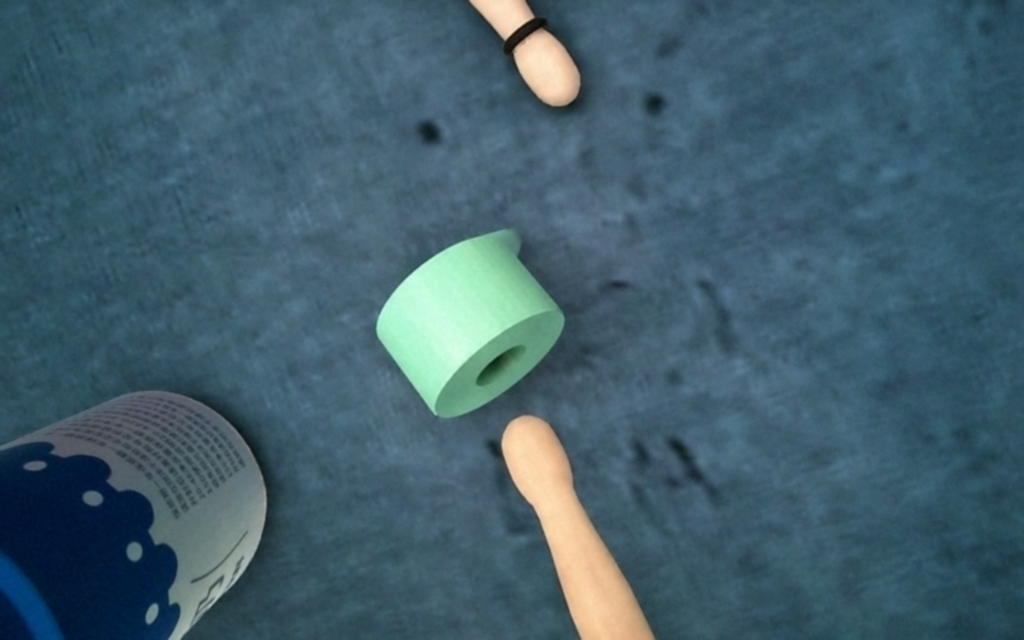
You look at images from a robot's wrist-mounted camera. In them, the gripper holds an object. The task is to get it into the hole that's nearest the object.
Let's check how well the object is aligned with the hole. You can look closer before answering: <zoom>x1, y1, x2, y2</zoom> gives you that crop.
<zoom>360, 260, 740, 640</zoom>
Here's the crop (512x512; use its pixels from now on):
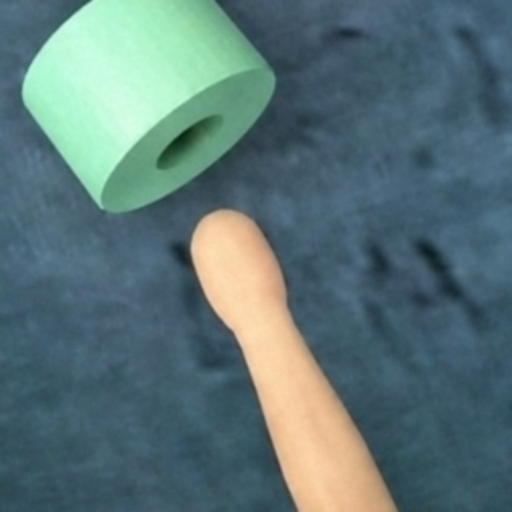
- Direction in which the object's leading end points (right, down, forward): [-0.41, -0.89, 0.20]
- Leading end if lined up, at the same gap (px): (230, 193)
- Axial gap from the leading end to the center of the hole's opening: 11.2 mm
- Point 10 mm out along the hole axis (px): (225, 187)
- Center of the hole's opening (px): (190, 142)
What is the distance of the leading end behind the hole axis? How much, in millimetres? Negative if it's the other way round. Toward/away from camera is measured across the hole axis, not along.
3.5
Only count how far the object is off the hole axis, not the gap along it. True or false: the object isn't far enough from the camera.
False
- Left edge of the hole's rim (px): (157, 168)
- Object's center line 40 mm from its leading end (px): (315, 439)
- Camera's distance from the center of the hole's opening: 18.9 cm
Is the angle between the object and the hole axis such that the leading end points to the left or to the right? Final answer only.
Right
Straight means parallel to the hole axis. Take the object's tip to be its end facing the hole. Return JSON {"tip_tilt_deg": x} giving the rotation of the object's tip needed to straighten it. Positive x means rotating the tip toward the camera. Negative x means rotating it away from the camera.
{"tip_tilt_deg": -9.0}
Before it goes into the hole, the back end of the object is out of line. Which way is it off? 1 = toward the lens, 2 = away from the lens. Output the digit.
2
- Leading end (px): (212, 213)
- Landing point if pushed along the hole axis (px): (173, 163)
